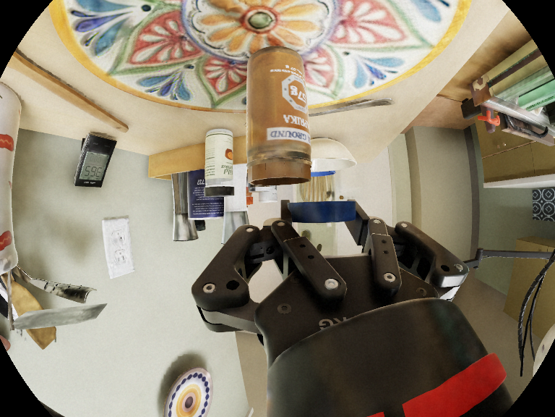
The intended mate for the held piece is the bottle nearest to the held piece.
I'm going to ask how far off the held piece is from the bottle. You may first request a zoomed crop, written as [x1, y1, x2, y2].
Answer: [210, 110, 430, 330]
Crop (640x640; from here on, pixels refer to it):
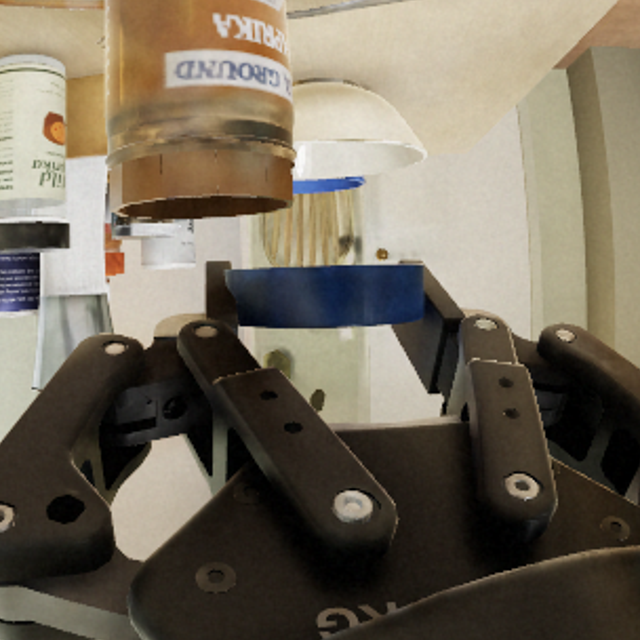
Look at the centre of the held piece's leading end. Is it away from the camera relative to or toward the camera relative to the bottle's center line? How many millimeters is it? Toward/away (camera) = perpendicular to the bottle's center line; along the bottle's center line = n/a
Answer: Can't tell exactly from this view: probably between 2 mm away and 16 mm away. A closer look or another angle would help.
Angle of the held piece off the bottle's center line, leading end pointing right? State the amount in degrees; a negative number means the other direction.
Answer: 0.5
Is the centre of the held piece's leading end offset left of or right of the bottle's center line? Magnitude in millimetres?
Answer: 29 mm right
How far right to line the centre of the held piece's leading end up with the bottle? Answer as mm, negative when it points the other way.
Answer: -29
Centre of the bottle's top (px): [203, 209]
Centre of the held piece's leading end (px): [324, 267]
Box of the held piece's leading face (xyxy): [225, 263, 423, 270]
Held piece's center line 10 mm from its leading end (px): [325, 306]
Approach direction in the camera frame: [-0.04, -1.00, -0.01]
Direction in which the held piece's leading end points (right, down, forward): [-0.03, -1.00, -0.01]
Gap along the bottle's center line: 15 mm
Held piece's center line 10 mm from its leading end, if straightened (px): [325, 306]
